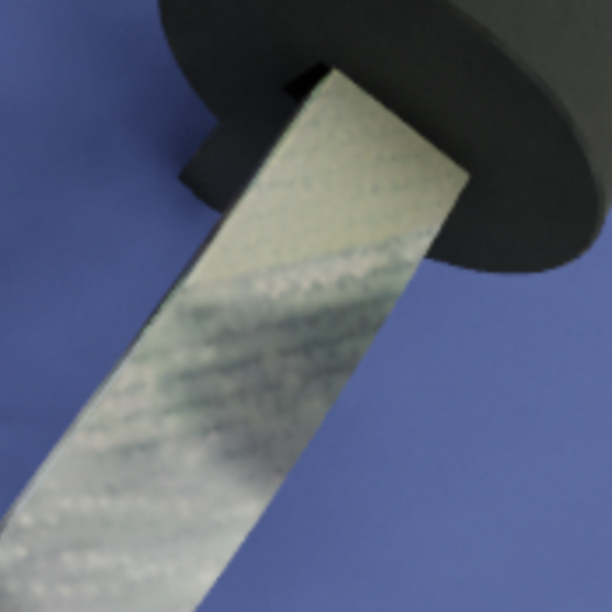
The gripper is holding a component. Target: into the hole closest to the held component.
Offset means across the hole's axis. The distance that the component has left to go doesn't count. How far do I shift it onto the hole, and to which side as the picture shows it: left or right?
2.6 mm to the left
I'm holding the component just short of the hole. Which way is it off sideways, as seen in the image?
Right.
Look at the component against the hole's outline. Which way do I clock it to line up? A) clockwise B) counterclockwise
A
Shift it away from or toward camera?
Away
